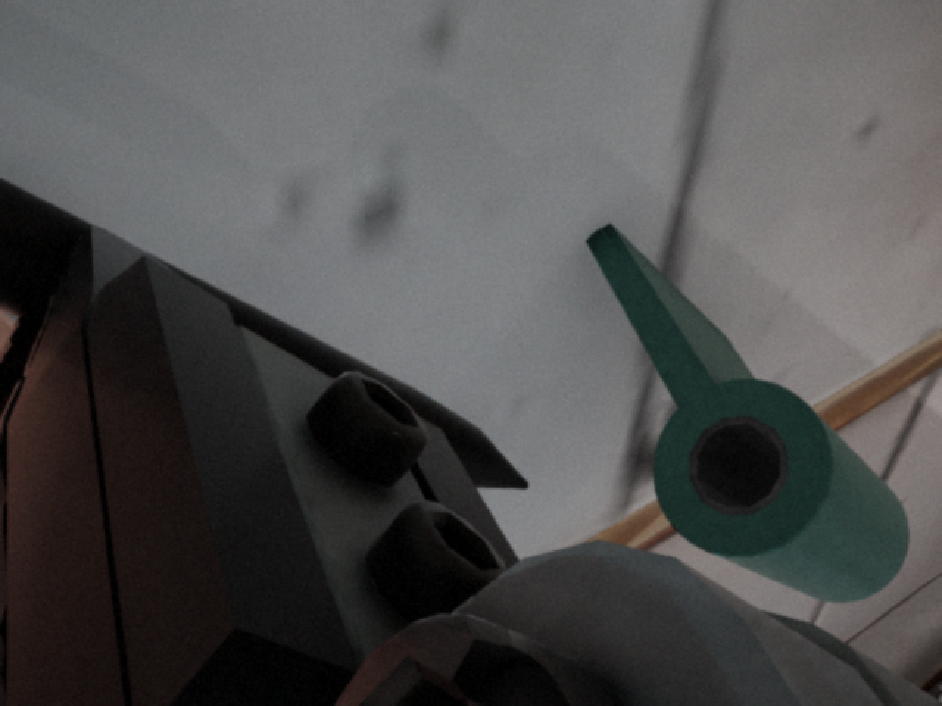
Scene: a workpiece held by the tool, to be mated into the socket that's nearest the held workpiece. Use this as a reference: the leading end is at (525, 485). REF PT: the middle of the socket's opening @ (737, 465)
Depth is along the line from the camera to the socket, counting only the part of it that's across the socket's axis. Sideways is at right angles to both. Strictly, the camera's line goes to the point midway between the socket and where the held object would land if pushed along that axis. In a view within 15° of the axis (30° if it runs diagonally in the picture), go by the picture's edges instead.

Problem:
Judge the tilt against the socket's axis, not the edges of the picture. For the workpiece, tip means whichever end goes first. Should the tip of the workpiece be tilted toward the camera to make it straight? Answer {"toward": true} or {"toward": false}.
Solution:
{"toward": false}

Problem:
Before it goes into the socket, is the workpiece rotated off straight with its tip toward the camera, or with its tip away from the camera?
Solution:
It's rotated with its tip toward the camera.

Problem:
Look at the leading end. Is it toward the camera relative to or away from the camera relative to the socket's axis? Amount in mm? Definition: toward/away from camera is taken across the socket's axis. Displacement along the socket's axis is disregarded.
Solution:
away, 12 mm

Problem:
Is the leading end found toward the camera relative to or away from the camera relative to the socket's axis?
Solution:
away
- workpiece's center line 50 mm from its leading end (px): (212, 340)
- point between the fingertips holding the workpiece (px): (95, 284)
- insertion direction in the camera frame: [0.50, 0.29, 0.82]
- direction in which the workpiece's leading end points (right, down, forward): [0.60, 0.35, 0.72]
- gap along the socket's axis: 29 mm
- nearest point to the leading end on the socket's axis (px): (662, 413)
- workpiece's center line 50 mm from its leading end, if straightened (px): (256, 374)
